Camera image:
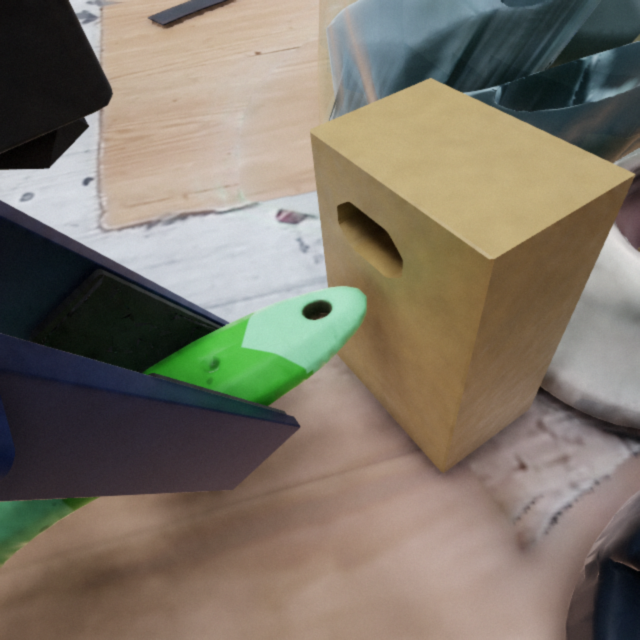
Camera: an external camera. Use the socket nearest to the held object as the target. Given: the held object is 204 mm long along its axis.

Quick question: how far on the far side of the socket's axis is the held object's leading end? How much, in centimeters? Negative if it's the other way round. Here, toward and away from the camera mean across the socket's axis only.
1.08
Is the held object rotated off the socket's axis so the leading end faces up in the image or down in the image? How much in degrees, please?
0 degrees
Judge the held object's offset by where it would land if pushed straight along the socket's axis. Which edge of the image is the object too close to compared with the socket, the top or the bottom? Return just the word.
bottom
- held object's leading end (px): (362, 296)
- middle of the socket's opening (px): (368, 240)
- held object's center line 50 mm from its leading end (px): (212, 382)
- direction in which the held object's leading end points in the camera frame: [0.83, -0.48, 0.29]
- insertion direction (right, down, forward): [0.83, -0.47, 0.30]
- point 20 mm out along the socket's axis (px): (307, 271)
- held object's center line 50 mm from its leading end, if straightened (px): (212, 381)
